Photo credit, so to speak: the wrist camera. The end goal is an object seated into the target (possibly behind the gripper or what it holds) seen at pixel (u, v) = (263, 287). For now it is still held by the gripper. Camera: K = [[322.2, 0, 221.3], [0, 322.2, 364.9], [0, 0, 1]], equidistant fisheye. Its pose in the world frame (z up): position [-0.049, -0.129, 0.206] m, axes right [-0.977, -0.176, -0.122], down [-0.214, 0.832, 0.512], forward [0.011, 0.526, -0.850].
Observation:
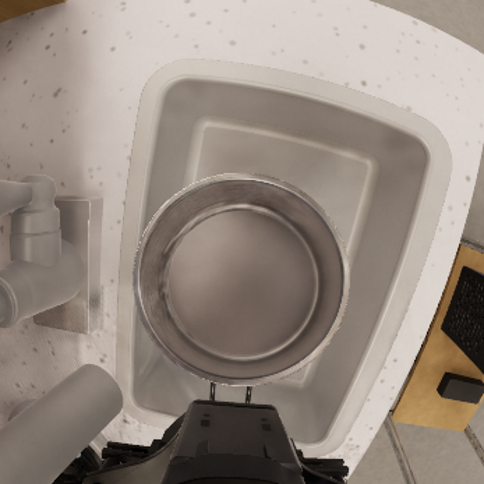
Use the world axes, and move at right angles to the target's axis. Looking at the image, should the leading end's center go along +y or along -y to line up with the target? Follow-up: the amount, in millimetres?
7.9 mm +y
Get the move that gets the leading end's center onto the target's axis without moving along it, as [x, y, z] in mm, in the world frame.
[-13.2, 7.9, 0.0]
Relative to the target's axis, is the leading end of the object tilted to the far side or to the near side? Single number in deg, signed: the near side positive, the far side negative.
-21
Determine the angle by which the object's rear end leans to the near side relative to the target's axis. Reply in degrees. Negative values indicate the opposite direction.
21
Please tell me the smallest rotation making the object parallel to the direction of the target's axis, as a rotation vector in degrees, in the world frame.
[-21, -1, 0]
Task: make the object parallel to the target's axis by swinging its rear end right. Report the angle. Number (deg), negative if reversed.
-1
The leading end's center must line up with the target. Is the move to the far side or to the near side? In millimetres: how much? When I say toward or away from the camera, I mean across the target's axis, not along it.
9.3 mm to the far side
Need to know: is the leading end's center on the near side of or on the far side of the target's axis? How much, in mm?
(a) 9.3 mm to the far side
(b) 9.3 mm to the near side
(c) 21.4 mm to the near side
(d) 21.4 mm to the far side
b
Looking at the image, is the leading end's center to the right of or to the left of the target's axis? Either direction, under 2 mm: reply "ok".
Left
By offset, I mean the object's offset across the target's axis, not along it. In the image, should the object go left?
No
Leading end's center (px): (241, 281)
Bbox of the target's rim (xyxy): [130, 76, 435, 449]
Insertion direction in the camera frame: [0.12, -0.51, 0.85]
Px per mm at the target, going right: 1.7
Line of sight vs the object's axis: 5°
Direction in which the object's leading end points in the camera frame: [0.07, -0.17, 0.98]
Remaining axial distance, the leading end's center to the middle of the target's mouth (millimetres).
Can't tell exactly at this size: about 21 to 41 mm. A closer look would help.
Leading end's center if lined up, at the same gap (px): (262, 300)
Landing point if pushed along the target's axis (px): (244, 270)
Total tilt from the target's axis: 21°
